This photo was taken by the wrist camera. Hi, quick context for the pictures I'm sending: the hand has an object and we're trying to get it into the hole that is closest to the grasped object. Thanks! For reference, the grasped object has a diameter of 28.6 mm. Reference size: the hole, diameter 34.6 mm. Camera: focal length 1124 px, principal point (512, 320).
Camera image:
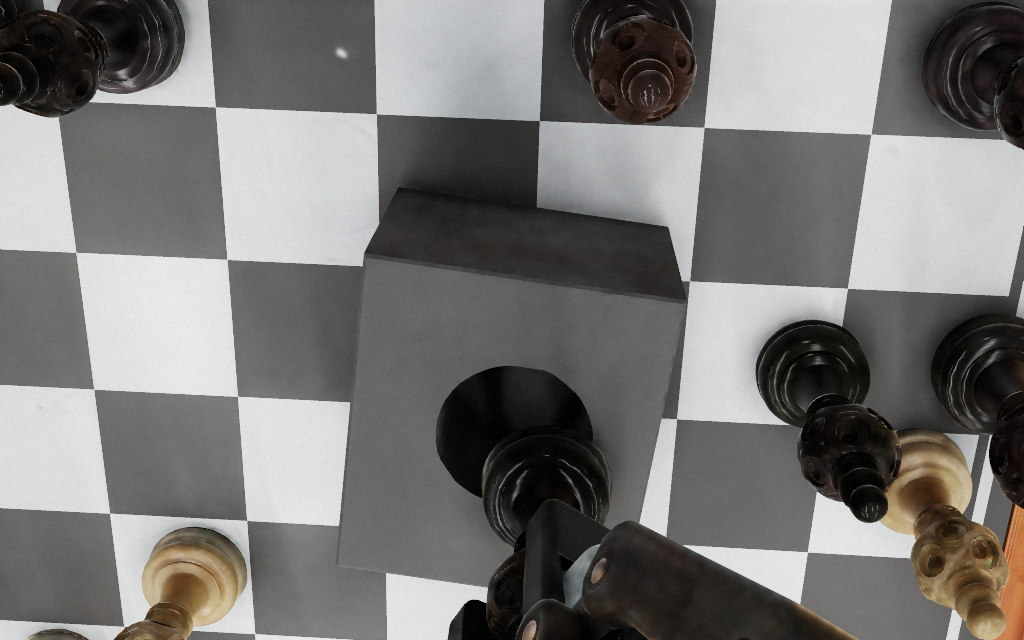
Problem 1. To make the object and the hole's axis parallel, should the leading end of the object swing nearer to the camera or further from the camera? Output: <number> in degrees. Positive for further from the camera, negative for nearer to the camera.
0

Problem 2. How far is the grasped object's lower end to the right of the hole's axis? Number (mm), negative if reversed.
7.8

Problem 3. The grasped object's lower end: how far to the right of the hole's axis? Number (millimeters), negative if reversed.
7.8

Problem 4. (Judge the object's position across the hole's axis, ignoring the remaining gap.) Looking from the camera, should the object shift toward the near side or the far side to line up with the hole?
Near side

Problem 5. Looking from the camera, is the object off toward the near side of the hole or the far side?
Far side
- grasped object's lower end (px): (547, 481)
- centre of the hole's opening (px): (514, 437)
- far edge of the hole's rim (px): (510, 506)
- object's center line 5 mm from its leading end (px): (546, 493)
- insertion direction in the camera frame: [0.05, -0.38, 0.92]
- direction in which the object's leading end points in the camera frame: [0.06, -0.38, 0.92]
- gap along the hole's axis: 3.7 mm
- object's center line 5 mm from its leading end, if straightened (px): (546, 493)
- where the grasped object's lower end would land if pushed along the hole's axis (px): (547, 473)
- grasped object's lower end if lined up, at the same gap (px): (513, 445)
